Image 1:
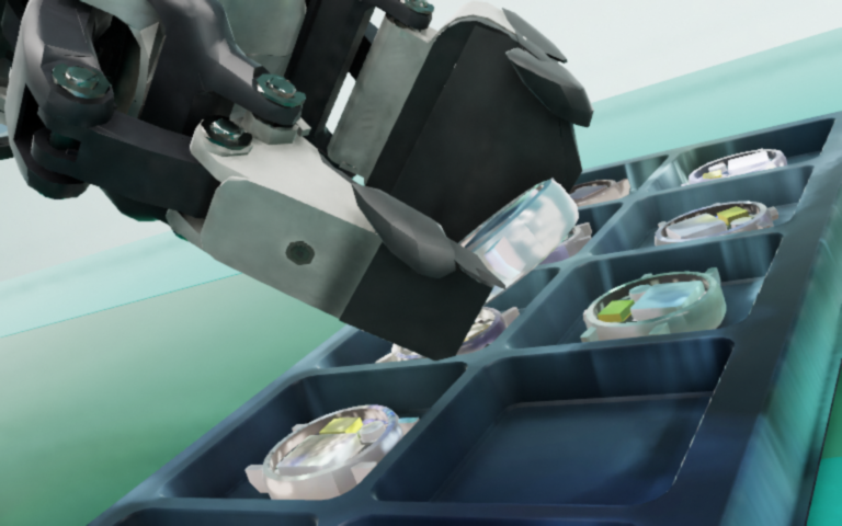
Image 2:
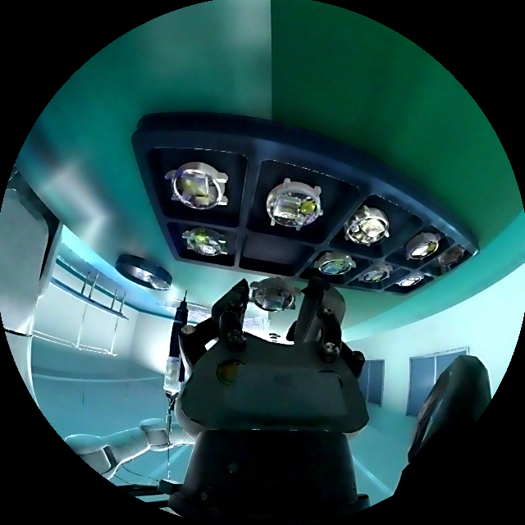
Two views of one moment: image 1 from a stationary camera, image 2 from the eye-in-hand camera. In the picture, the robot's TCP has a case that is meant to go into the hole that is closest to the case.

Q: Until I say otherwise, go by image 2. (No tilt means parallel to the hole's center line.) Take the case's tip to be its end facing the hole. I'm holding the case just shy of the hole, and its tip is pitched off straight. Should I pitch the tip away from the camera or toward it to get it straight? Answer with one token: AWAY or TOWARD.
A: TOWARD

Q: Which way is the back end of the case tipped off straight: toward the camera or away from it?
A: The back end is tipped toward the camera.

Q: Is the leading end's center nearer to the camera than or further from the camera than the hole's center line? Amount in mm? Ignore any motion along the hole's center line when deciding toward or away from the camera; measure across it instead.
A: 0 mm

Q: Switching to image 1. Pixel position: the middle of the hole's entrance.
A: [556, 414]

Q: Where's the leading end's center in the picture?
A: [511, 271]

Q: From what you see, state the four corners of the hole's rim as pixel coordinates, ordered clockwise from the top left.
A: [490, 358], [738, 335], [662, 504], [361, 499]

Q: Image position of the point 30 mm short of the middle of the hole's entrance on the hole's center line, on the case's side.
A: [513, 285]

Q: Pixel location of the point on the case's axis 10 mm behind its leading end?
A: [480, 233]

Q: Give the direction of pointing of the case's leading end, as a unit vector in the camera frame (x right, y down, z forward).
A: [0.63, 0.77, 0.07]

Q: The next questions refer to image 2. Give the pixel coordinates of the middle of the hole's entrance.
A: [273, 259]

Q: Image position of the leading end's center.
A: [274, 291]

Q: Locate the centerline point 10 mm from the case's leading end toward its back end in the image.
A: [273, 300]

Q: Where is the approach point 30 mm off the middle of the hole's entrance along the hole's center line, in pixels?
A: [271, 289]

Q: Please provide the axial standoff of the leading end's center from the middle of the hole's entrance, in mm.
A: 32

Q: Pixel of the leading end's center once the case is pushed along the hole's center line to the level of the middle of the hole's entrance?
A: [276, 259]

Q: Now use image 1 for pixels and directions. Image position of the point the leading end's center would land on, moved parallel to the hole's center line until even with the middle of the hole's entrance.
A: [557, 408]

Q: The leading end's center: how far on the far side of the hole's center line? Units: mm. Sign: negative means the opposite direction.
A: 3
